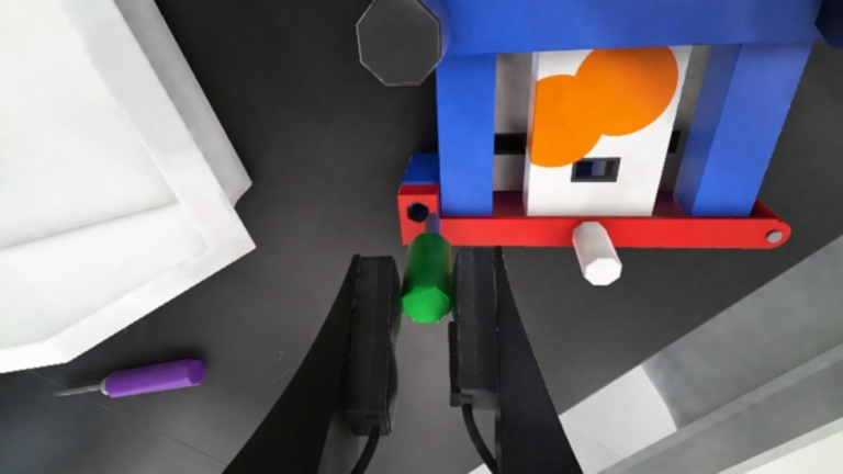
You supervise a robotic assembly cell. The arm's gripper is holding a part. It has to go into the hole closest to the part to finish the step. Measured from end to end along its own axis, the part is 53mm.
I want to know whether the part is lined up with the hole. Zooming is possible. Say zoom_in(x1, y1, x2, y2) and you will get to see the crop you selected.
zoom_in(370, 150, 480, 260)
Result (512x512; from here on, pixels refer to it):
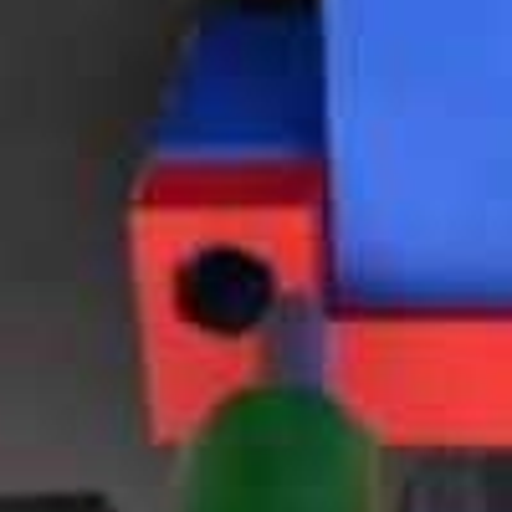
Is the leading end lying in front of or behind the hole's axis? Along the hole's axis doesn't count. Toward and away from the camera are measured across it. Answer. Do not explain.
In front
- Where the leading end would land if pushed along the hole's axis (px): x=307, y=249
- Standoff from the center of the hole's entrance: 9.7 mm
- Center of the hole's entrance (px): x=225, y=288
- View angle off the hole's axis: 30°
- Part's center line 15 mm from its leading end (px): x=287, y=398
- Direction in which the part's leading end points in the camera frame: [0.06, -0.53, 0.85]
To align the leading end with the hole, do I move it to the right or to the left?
Left
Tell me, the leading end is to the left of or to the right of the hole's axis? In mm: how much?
6.1 mm right
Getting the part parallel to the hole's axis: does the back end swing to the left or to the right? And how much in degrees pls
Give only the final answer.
3° left
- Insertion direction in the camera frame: [0.12, -0.52, 0.84]
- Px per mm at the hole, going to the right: 11.4
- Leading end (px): x=295, y=303
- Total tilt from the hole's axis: 3°
